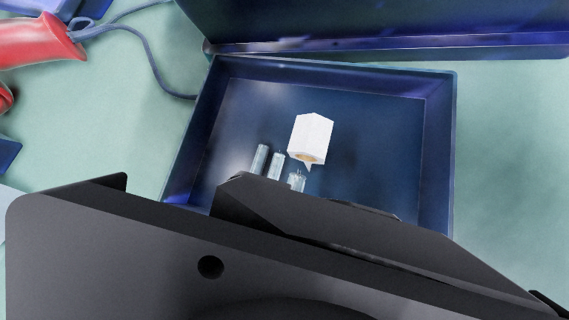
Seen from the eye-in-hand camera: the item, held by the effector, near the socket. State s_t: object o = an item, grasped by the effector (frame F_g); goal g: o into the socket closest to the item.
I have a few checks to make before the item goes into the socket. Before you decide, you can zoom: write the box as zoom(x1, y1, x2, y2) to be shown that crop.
zoom(240, 110, 340, 210)
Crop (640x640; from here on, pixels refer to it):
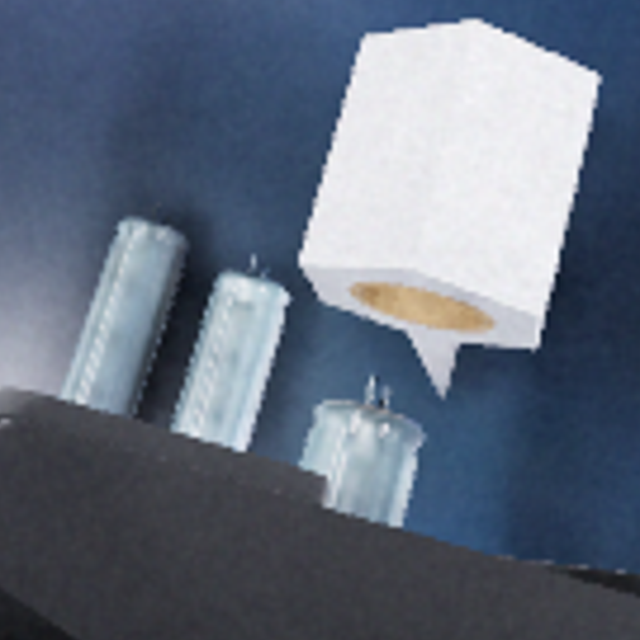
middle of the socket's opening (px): [421, 308]
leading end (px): [381, 381]
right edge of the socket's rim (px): [483, 323]
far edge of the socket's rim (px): [417, 321]
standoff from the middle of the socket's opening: 9.4 mm
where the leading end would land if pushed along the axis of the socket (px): [400, 309]
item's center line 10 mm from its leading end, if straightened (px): [360, 459]
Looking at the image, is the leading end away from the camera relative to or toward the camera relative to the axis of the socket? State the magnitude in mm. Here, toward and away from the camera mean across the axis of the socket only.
Hard to tell from this view: probably between 4.0 mm toward and 7.0 mm away. I'd look again from closer, or from another side.
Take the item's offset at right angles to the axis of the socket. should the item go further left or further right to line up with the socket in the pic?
further right
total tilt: 1°
